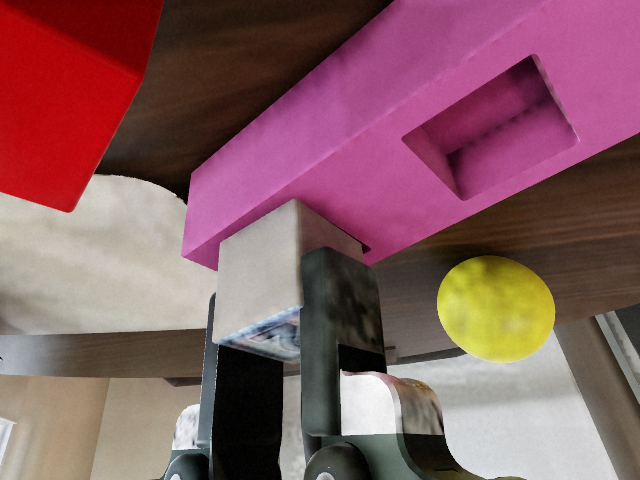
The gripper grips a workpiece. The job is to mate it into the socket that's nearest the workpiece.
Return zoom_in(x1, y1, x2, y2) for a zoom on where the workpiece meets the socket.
zoom_in(140, 110, 460, 430)
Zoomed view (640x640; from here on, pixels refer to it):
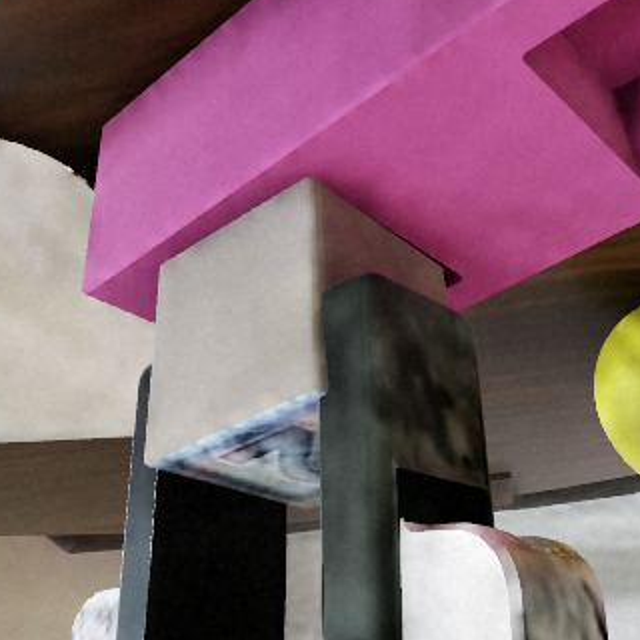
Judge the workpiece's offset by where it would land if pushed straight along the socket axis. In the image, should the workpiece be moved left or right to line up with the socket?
Right
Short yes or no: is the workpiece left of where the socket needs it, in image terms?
Yes
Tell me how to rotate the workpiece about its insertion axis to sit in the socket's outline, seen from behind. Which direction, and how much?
Counterclockwise, 2.1 degrees
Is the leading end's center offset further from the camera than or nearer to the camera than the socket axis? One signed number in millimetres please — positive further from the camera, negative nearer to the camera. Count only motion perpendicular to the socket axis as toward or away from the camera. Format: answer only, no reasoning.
-5.3
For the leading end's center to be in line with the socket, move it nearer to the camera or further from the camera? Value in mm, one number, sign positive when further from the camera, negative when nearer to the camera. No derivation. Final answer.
5.3
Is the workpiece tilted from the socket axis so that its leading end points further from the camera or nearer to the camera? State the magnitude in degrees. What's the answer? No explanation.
0.7° nearer
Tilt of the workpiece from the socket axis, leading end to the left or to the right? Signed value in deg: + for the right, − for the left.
-0.2
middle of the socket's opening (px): (322, 280)
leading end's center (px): (304, 264)
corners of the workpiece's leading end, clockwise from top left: (157, 263), (307, 170), (444, 265), (302, 335)
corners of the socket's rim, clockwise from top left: (173, 282), (321, 185), (465, 278), (322, 352)
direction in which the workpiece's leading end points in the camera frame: [-0.08, -0.82, 0.56]
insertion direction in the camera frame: [-0.08, -0.82, 0.57]
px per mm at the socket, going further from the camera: 3.9
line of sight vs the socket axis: 56.1°
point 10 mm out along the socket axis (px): (326, 341)
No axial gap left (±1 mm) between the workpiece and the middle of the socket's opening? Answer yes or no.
yes
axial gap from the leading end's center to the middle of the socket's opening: 0.8 mm
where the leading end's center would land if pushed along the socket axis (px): (304, 259)
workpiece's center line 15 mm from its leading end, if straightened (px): (309, 361)
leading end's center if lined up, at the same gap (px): (322, 284)
